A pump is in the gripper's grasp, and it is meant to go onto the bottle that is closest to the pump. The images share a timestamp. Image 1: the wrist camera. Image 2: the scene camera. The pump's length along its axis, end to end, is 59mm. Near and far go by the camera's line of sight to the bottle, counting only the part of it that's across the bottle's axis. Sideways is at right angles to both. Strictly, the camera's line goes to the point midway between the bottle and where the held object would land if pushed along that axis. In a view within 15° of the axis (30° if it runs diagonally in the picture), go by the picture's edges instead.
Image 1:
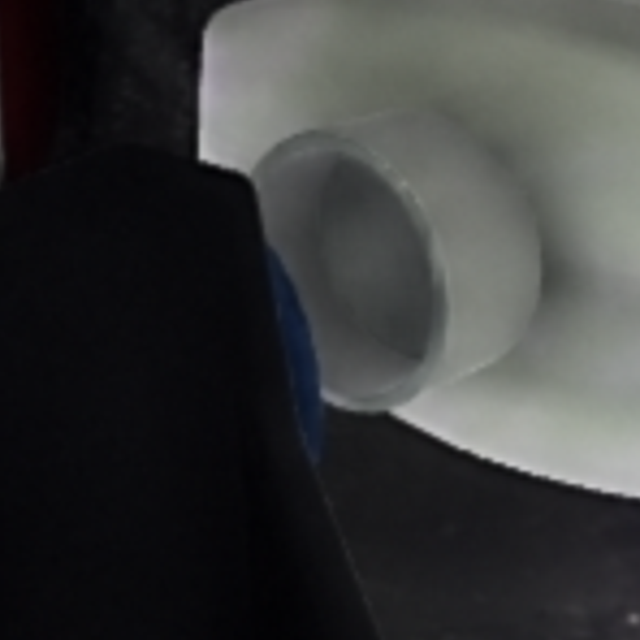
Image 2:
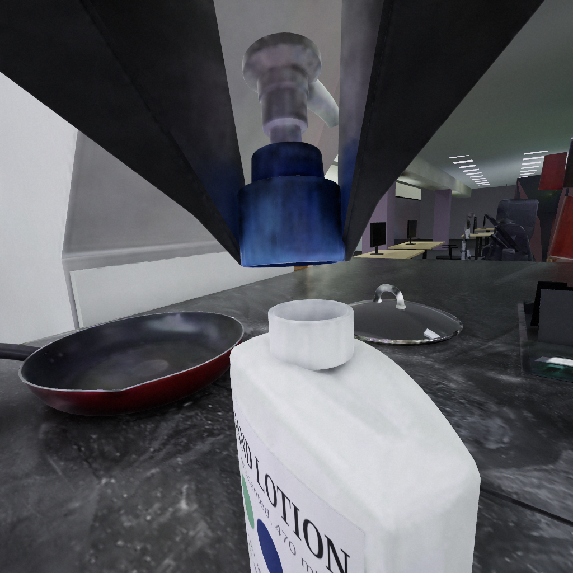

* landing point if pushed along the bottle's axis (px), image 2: (295, 312)
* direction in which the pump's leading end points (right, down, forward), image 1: [0.85, -0.04, 0.53]
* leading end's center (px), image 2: (293, 264)
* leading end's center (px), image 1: (216, 371)
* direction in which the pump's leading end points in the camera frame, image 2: [0.05, 1.00, 0.03]
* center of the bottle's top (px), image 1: (332, 272)
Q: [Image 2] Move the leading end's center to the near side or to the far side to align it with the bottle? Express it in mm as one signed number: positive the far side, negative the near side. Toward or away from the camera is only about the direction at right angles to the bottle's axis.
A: 2.6
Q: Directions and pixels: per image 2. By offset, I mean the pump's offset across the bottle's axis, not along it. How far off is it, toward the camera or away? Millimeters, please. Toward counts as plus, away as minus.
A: +2.6 mm
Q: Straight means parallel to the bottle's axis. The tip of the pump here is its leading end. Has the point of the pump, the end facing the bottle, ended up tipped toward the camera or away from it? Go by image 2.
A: Toward the camera
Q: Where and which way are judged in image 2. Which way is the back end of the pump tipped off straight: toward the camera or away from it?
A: The back end is tipped away from the camera.
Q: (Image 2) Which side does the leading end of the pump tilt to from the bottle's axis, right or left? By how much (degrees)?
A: 1 deg right
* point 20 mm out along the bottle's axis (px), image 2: (308, 244)
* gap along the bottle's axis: 14.5 mm
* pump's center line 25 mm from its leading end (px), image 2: (288, 179)
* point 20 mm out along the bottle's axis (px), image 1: (169, 331)
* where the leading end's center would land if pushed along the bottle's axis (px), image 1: (330, 326)
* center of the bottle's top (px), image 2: (310, 309)
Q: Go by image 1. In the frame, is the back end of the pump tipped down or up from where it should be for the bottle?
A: up
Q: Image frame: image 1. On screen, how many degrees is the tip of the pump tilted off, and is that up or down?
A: 8°, down
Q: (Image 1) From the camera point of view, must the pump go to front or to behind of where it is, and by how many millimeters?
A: To front, 2.8 mm
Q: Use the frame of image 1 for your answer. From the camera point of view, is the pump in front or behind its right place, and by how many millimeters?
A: Behind, 2.8 mm
